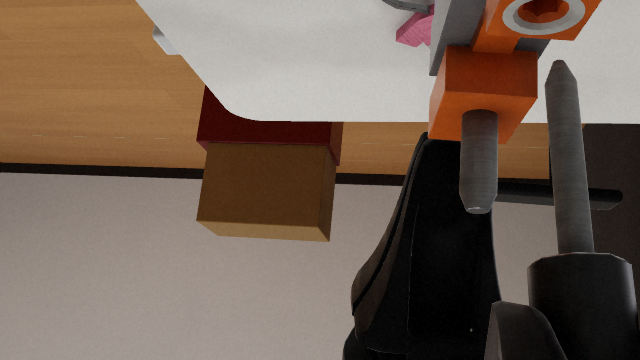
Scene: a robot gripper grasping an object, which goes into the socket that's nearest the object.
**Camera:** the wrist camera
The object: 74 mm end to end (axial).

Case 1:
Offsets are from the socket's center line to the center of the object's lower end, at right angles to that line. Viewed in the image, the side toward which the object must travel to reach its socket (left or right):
Left
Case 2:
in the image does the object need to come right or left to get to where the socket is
left
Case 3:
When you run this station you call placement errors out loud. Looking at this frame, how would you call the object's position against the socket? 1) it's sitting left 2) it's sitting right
2
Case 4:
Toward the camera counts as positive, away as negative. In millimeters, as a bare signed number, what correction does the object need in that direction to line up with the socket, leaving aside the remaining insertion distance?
7.3
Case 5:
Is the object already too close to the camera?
No
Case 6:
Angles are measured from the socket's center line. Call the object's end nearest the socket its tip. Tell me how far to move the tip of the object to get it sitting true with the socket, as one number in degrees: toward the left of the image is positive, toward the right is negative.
-3.7°
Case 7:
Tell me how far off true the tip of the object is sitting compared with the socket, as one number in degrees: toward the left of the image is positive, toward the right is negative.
3.7°
